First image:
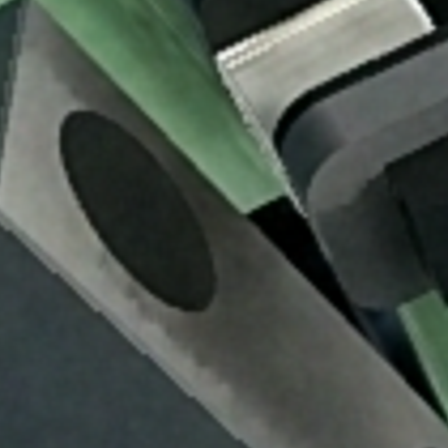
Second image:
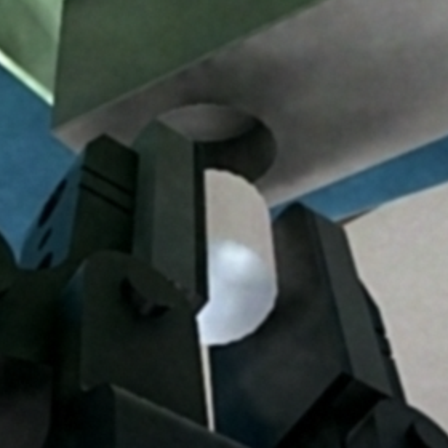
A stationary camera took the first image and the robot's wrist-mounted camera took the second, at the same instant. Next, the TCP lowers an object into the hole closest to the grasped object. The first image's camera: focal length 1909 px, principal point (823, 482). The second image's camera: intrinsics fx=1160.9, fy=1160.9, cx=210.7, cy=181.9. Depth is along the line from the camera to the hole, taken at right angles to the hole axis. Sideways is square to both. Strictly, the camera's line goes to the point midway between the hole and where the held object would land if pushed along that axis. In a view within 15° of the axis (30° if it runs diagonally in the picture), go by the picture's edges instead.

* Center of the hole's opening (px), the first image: (141, 211)
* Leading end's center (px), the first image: (263, 143)
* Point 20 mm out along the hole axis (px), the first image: (335, 97)
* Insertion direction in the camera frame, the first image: [-0.87, 0.45, 0.18]
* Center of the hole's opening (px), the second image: (206, 151)
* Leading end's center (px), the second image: (208, 221)
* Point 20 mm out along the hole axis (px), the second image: (207, 273)
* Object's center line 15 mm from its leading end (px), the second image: (210, 287)
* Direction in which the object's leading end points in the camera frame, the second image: [-0.01, -0.49, 0.87]
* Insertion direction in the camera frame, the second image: [-0.01, -0.79, 0.61]
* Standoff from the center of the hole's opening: 12.3 mm
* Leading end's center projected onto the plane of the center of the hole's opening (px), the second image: (207, 148)
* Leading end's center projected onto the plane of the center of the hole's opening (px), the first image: (145, 213)
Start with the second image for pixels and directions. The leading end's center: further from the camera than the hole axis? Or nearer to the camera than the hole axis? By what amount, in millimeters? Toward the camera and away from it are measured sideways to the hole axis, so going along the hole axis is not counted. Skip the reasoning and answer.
Nearer, 0.6 mm
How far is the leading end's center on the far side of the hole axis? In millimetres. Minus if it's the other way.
-0.6
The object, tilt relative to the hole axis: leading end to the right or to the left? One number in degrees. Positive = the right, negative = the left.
-0.2
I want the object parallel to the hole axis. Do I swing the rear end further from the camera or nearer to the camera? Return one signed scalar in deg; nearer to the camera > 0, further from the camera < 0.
-22.9
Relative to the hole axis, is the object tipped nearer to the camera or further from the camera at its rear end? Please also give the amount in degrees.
Nearer, 22.9°
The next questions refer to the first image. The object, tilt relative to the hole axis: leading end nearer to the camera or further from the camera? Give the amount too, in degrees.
Nearer, 22.7°
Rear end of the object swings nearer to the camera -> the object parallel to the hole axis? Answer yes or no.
Yes
